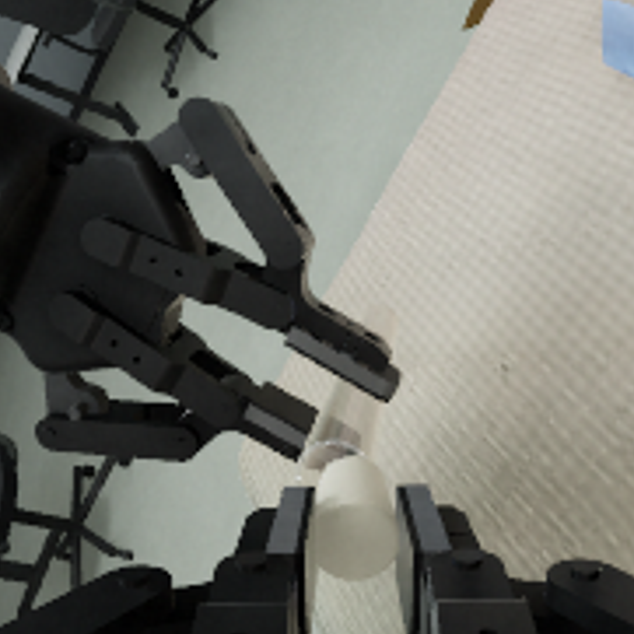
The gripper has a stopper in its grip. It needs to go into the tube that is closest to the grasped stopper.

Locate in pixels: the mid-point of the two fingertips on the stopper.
(356, 540)

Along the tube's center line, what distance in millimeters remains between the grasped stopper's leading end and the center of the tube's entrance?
6.2 mm

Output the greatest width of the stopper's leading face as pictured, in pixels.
67 px

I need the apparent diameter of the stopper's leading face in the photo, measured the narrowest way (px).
61 px

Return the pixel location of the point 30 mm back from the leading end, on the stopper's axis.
(354, 543)

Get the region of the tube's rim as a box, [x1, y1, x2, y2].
[299, 445, 368, 509]

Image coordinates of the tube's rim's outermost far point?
(326, 508)

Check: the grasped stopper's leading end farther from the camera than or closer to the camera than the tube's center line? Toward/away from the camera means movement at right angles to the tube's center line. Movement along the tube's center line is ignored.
Closer

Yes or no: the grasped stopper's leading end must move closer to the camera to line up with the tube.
No

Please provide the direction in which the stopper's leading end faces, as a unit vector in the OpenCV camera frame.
[0.02, -0.27, 0.96]

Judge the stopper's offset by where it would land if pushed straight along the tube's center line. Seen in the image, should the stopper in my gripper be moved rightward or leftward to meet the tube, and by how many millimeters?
Leftward, 5.0 mm

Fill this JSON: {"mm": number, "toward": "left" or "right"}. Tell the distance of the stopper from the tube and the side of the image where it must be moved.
{"mm": 5.0, "toward": "left"}

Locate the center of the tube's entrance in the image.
(334, 478)

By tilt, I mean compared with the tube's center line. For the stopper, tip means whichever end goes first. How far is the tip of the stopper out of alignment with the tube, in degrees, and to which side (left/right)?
6.0 degrees, left

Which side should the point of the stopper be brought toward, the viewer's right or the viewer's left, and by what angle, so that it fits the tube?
The viewer's right, 6.0°

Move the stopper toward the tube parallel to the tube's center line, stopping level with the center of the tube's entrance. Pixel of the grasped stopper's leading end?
(355, 475)

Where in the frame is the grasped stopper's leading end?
(352, 485)
